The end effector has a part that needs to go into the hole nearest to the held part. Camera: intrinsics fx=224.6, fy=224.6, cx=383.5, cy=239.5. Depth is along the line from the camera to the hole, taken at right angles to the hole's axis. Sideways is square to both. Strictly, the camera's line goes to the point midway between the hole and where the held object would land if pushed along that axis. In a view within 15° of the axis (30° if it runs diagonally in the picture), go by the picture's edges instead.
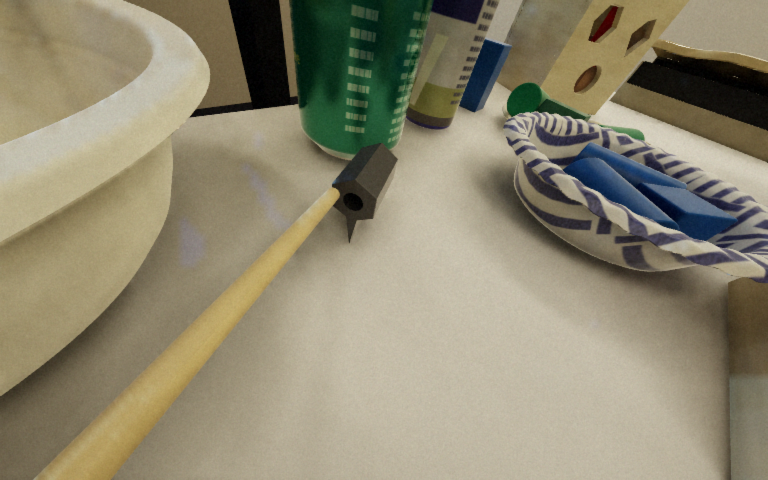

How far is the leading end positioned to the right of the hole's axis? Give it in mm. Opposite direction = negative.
-7.1
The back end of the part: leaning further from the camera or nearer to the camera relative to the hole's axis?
nearer
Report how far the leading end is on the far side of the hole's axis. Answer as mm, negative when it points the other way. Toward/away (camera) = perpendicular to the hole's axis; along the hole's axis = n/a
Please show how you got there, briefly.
Leading end at (333, 193), hole at (353, 202)
Gap along the axis ≈ 3.3 mm
Pushed straight in, it lands at (337, 188)
Its miss has a component of 2.1 px nearer to the camera
Scale that way ≈ 2.06 px/mm
Offset = 2.1 / 2.06 = 1.0 mm
Final answer: -1.0
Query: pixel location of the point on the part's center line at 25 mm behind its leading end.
(302, 227)
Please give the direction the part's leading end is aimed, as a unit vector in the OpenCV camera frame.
[0.12, -0.52, 0.85]
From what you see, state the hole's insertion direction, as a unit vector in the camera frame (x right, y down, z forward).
[0.28, -0.69, 0.67]
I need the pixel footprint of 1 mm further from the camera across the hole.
2.0
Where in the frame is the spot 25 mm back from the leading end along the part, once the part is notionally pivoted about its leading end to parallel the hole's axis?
(293, 244)
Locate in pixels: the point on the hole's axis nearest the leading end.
(349, 207)
